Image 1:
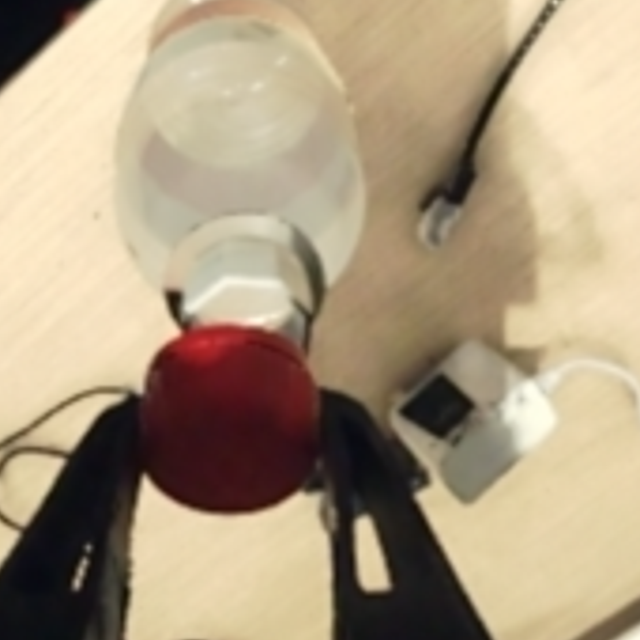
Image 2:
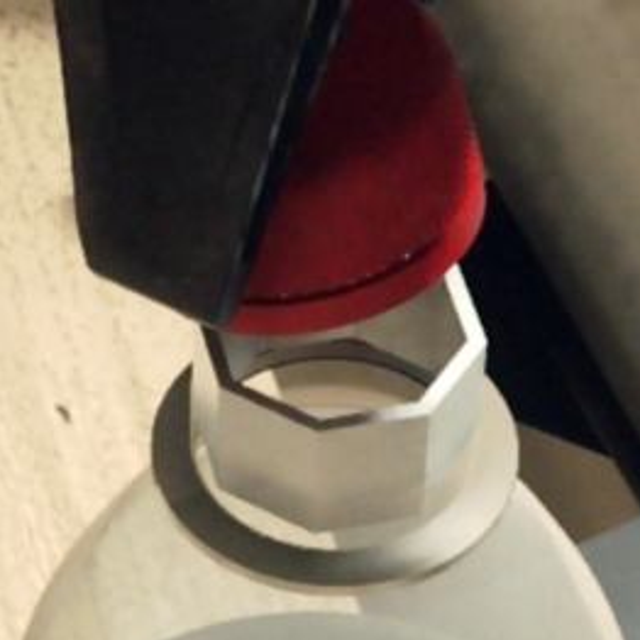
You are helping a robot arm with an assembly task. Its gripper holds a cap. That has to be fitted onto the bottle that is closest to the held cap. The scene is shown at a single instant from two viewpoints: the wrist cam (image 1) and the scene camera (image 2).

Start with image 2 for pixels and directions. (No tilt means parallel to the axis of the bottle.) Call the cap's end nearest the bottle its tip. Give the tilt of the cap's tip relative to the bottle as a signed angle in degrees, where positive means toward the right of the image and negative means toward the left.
+12°
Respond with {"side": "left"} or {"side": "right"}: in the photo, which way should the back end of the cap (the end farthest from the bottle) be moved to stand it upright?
{"side": "right"}
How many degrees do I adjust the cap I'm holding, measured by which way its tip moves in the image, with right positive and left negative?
-12°
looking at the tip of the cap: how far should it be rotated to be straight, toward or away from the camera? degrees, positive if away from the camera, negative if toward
+7°
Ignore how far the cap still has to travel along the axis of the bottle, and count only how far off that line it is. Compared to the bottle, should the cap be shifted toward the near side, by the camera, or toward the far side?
Toward the near side, 5.2 mm.
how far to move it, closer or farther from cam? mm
closer, 5.2 mm
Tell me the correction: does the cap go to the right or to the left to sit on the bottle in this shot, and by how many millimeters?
To the right, 2.7 millimeters
